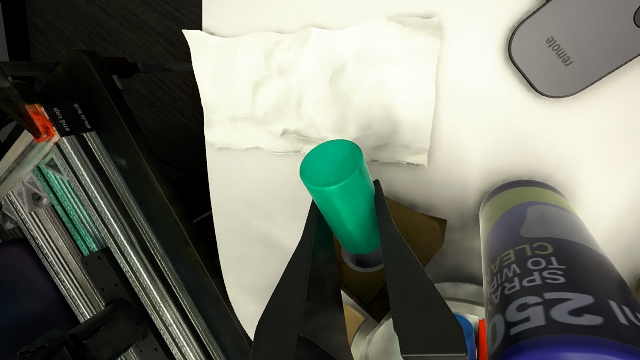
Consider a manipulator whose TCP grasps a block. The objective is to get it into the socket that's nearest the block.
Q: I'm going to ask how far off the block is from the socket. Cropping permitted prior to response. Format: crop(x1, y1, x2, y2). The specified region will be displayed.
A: crop(260, 90, 470, 300)
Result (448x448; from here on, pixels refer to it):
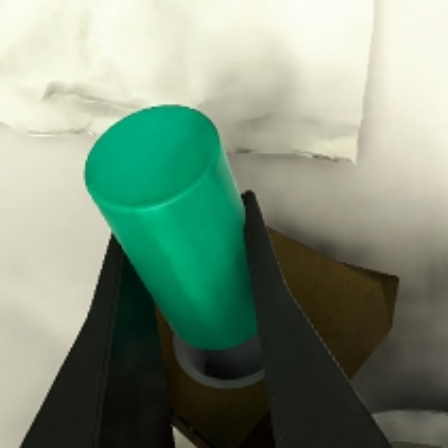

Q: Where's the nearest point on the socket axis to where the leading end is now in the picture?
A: [217, 302]

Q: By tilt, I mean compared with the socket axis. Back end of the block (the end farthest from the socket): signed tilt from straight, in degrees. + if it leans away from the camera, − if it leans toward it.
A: -5°

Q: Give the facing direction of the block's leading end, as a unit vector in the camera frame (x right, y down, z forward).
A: [0.34, 0.62, 0.70]

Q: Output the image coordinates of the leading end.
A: [218, 301]

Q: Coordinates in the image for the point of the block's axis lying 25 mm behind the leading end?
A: [193, 248]

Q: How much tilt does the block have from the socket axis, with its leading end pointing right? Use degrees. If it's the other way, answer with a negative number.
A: -1

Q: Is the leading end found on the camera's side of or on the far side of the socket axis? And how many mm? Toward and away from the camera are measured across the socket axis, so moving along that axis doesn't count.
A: 0 mm

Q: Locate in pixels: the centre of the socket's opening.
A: [232, 331]

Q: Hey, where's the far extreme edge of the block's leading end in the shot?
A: [198, 261]
